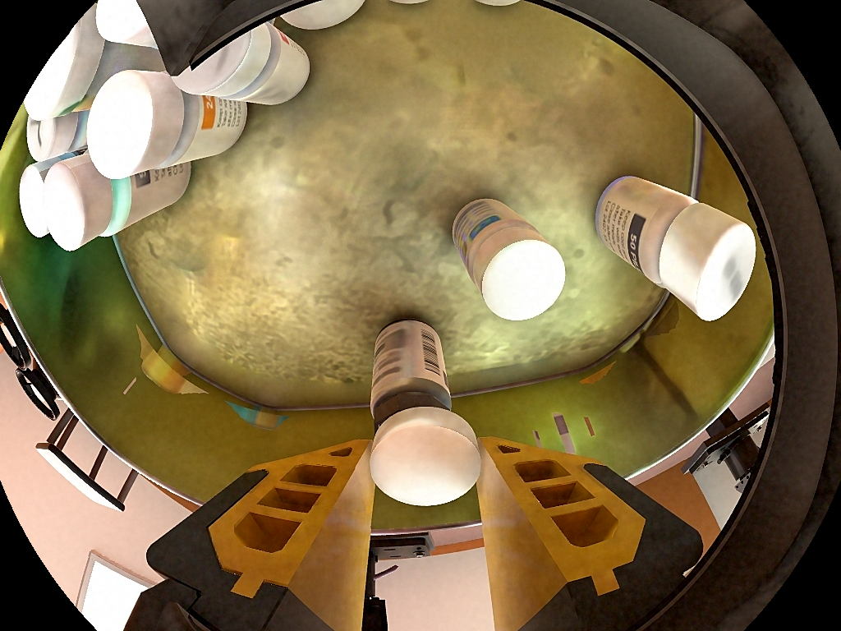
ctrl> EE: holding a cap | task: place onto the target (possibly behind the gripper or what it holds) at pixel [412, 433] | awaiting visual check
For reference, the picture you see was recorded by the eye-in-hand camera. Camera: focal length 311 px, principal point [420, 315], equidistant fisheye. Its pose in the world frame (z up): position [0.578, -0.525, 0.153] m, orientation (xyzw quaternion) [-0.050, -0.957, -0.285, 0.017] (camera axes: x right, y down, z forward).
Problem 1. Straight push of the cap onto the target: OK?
Not yet. Swing the cap's back end 3° right and 19° away from the camera, pivoting on its leading end. Shift the cap 4 mm left and 2 mm away from the camera. Then push it straight on.

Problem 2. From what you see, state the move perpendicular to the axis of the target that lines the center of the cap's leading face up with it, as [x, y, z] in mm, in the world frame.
[3.9, 1.7, 0.0]

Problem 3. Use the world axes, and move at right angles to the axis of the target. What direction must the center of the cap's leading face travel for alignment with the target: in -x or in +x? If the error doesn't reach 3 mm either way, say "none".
+x

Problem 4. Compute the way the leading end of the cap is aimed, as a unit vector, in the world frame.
[-0.04, 0.33, -0.94]

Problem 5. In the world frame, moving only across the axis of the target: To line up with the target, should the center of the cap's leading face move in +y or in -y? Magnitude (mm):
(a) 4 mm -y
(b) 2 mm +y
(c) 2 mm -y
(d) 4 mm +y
b

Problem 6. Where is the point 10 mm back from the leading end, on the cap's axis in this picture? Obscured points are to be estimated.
[425, 469]

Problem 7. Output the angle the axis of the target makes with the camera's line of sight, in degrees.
55

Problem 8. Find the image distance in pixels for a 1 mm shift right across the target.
2.9

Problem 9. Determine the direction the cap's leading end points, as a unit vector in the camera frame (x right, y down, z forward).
[0.01, -0.25, 0.97]

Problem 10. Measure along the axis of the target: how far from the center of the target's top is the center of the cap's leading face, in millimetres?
8 mm

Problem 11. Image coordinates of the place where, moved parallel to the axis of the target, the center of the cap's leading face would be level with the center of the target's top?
[423, 429]

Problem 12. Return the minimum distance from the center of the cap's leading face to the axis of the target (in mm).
4
